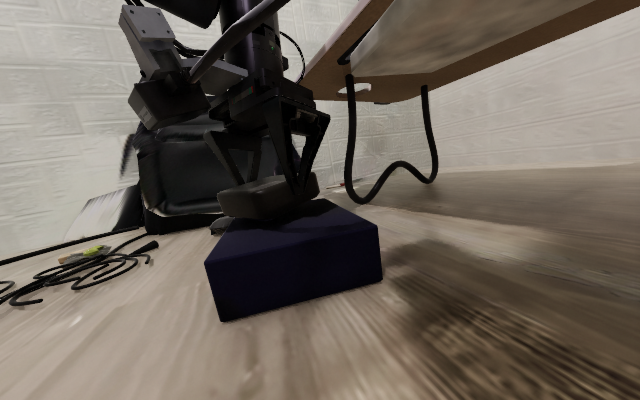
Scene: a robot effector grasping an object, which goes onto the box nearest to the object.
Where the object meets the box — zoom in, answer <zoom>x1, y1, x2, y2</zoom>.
<zoom>120, 60, 460, 400</zoom>
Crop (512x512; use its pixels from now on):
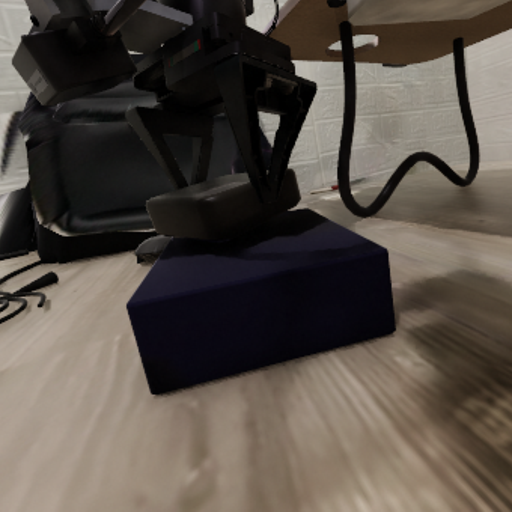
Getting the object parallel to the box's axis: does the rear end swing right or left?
right
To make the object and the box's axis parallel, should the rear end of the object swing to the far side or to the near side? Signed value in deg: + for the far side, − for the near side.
4.1
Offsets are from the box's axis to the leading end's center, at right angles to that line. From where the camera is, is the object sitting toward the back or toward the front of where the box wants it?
back
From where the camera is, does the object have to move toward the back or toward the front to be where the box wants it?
front
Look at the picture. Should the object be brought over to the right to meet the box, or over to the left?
right
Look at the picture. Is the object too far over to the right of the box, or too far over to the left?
left
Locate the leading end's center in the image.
x=231, y=219
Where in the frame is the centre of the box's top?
x=247, y=236
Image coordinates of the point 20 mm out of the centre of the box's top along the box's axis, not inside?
x=242, y=209
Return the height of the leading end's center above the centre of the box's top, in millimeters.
11.5
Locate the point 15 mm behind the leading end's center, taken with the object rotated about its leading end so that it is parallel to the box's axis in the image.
x=227, y=200
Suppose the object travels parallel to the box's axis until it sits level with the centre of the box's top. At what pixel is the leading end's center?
x=234, y=234
